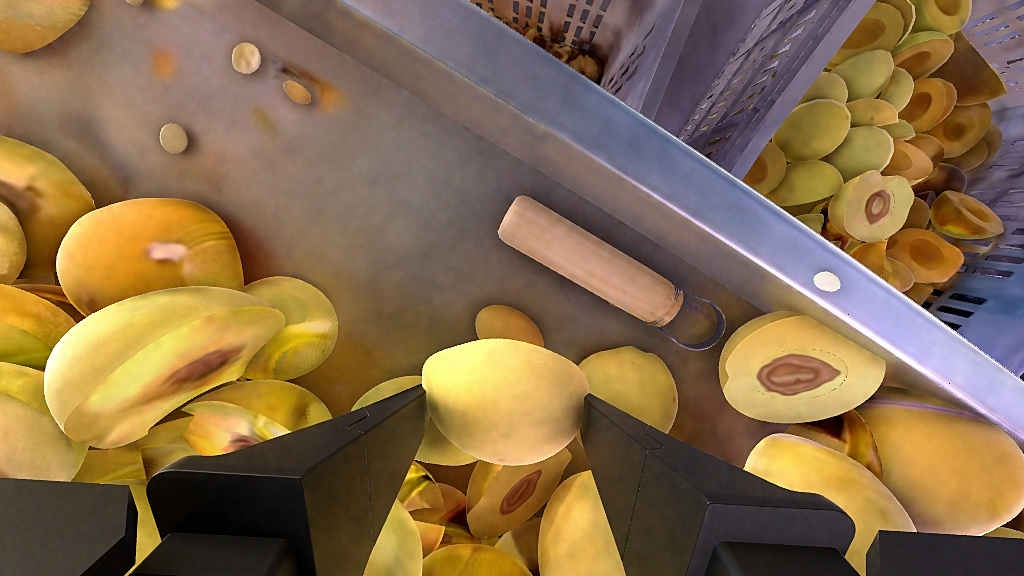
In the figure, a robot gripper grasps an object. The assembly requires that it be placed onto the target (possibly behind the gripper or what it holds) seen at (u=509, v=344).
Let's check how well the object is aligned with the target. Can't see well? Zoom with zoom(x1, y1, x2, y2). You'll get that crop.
zoom(420, 260, 700, 540)
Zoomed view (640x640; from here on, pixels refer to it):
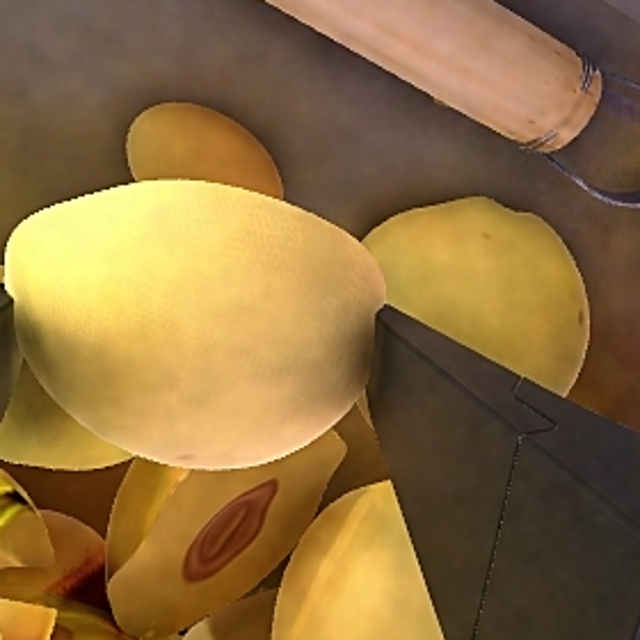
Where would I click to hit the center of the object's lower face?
(200, 284)
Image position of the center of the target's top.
(204, 193)
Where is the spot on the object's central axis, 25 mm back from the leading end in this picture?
(196, 430)
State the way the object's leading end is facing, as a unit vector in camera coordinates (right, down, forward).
[0.01, -0.72, 0.69]
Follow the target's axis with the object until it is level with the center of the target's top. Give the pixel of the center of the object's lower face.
(200, 207)
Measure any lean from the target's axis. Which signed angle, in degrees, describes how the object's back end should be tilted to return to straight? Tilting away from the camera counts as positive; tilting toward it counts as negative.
-33°
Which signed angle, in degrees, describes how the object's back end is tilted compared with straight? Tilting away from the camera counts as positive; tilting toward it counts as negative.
+33°
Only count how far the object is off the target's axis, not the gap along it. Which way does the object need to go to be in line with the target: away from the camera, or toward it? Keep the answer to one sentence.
It needs to go toward the camera.
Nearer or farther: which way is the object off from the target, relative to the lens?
Farther
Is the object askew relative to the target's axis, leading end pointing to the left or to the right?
Right
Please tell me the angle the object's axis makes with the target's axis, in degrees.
33°
